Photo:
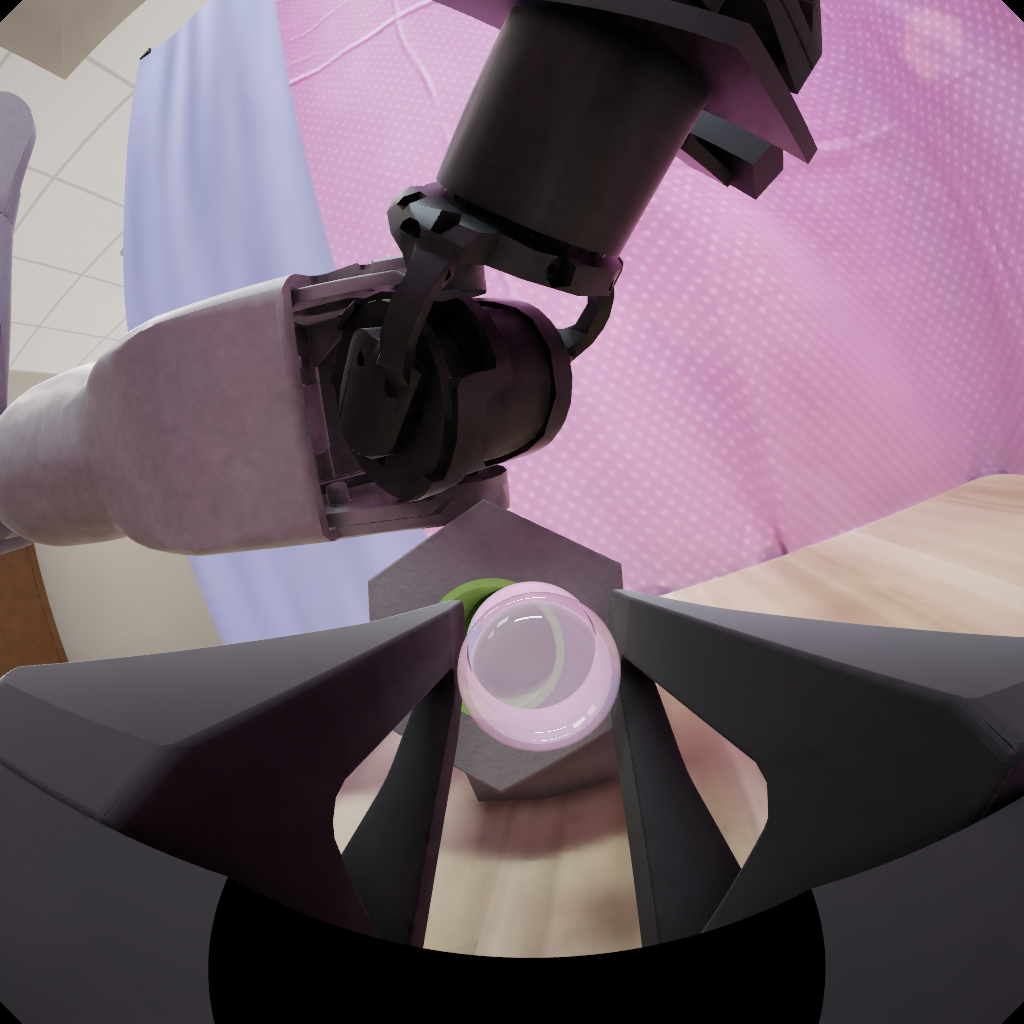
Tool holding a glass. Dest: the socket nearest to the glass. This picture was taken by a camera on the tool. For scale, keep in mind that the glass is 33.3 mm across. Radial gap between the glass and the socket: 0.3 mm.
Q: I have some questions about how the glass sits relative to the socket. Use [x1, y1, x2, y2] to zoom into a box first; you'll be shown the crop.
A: [450, 480, 820, 850]
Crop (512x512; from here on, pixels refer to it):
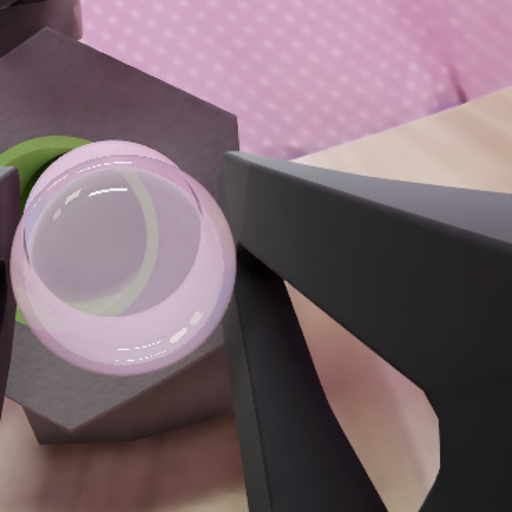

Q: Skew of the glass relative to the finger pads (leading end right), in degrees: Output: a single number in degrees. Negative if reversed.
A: 0

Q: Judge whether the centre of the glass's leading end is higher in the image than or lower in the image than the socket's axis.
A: Higher

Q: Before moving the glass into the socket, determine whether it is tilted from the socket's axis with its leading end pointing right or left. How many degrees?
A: Left, 8°

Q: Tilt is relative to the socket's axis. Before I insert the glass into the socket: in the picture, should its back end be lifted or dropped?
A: Dropped

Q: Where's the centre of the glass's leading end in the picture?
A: (113, 230)

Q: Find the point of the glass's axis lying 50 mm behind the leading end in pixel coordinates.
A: (120, 264)

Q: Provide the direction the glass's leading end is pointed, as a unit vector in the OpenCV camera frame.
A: [0.02, 0.20, 0.98]

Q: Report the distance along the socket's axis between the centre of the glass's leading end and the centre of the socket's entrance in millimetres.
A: Unclear when looking along the axis: roughly 0 to 10 mm. A side view would help.

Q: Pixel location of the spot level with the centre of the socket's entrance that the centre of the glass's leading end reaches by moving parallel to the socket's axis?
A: (115, 228)

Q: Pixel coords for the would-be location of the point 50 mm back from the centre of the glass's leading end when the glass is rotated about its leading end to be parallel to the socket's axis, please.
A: (53, 279)
